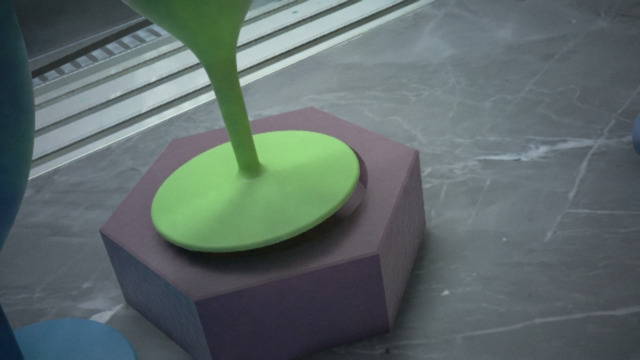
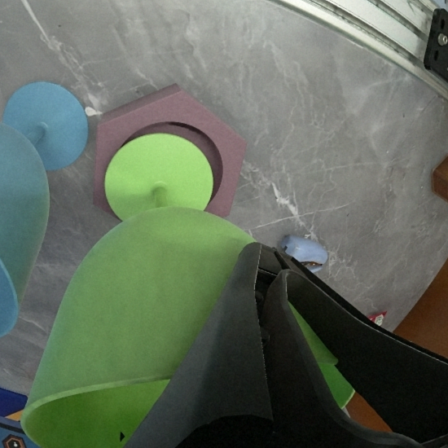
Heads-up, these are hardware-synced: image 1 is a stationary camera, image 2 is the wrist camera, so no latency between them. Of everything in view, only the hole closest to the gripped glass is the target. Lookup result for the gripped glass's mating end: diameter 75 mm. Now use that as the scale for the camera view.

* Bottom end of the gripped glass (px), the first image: (255, 188)
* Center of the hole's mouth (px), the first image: (261, 188)
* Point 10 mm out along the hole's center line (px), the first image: (256, 165)
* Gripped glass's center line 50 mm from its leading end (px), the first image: (218, 59)
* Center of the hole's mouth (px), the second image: (168, 175)
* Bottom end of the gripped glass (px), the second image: (159, 185)
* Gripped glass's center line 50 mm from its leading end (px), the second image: (163, 222)
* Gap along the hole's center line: 6 mm
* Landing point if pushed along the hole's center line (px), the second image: (158, 182)
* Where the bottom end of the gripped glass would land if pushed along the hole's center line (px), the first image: (258, 201)
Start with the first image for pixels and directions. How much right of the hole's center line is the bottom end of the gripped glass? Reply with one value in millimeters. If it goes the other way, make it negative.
-2
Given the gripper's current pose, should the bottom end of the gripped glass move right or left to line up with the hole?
Right
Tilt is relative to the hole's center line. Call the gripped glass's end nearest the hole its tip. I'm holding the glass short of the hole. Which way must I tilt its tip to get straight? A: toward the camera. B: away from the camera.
B
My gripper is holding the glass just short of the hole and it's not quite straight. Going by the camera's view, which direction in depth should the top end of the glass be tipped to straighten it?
Toward the camera
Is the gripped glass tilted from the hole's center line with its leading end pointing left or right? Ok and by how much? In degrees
Right, 3°
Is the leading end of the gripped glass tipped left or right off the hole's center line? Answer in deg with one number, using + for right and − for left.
3
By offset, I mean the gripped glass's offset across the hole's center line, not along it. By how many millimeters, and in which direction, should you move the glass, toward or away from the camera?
8 mm away from the camera
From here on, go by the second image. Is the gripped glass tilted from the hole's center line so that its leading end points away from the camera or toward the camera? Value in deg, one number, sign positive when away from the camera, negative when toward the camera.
4
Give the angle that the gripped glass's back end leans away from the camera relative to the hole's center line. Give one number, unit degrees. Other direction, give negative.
-4
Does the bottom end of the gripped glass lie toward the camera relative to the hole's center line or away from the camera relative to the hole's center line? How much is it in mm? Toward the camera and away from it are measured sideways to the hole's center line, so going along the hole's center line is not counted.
Away, 4 mm
